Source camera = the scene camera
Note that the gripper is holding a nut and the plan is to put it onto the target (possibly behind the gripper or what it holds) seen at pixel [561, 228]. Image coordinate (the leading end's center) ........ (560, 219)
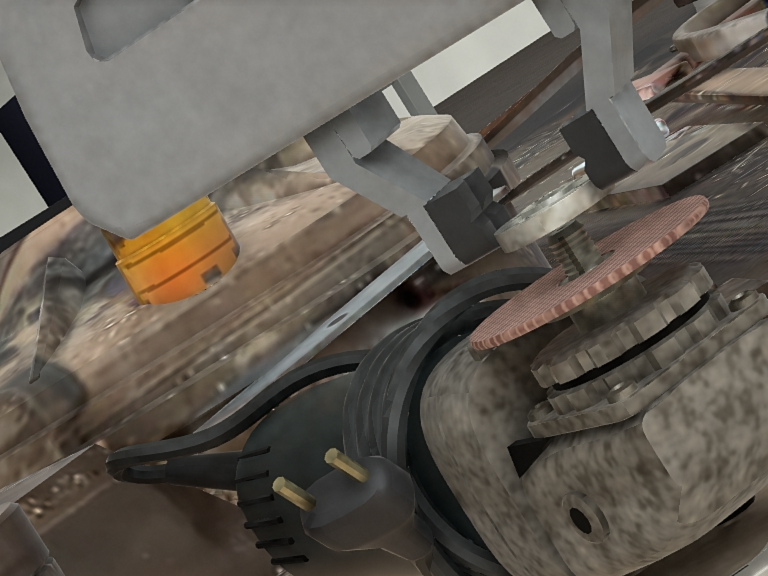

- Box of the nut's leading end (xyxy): [505, 185, 615, 253]
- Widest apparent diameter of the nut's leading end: 129 px
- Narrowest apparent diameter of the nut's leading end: 12 px
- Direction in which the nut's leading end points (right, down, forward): [0.53, 0.85, 0.08]
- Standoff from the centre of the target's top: 2 mm
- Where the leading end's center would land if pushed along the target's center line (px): (563, 225)
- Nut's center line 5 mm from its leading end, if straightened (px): (548, 200)
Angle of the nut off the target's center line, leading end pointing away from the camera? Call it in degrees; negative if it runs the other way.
0
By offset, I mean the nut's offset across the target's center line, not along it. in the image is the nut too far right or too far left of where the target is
too far right
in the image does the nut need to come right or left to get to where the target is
left
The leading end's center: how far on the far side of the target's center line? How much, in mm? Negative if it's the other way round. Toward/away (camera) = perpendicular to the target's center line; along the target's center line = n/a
3
